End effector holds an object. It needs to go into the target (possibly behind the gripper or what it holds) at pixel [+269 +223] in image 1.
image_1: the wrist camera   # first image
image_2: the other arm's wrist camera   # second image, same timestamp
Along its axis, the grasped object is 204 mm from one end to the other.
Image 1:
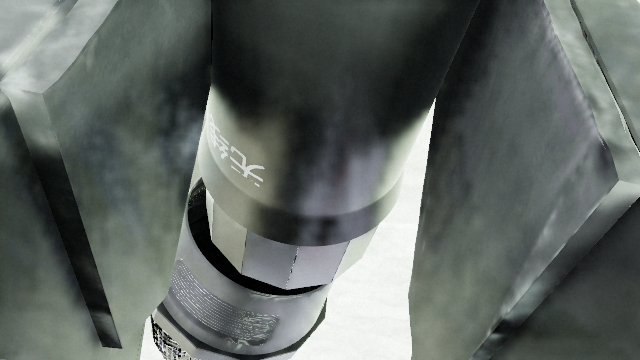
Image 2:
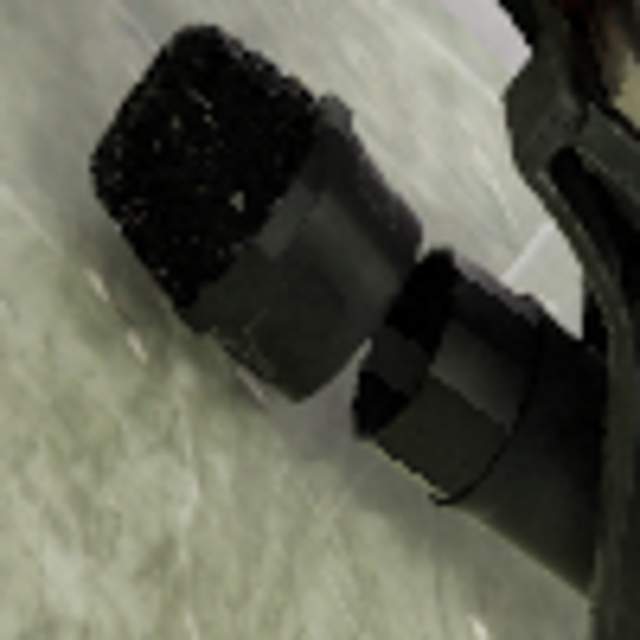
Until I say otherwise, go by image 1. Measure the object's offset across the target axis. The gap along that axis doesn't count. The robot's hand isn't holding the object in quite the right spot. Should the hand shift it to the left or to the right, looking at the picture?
It should shift it to the left.

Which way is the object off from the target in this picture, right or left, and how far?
Right, 3.1 mm

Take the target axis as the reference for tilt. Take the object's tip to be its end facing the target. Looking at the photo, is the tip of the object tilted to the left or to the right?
To the right.

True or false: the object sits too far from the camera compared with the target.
False

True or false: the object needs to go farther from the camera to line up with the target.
True

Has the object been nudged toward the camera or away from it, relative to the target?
Toward it

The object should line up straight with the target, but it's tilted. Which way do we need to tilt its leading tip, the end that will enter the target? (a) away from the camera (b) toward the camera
b

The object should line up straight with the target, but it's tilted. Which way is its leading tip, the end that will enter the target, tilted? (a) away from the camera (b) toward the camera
a
